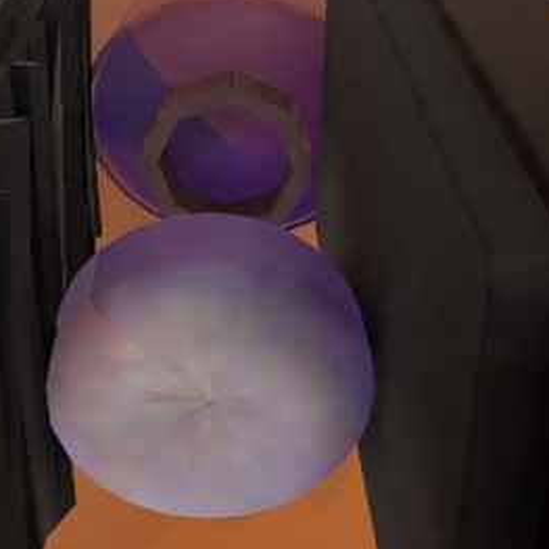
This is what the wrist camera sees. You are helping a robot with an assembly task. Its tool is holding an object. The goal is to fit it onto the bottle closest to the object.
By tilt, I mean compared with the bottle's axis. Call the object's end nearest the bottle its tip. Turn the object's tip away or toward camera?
toward
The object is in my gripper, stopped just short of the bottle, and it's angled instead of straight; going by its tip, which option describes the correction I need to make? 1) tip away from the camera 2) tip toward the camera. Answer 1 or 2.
2
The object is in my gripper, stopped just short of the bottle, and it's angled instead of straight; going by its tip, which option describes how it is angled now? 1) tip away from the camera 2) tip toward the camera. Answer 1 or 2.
1
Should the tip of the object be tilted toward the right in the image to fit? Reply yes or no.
yes
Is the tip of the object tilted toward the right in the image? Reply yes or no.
no
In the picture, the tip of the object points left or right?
left
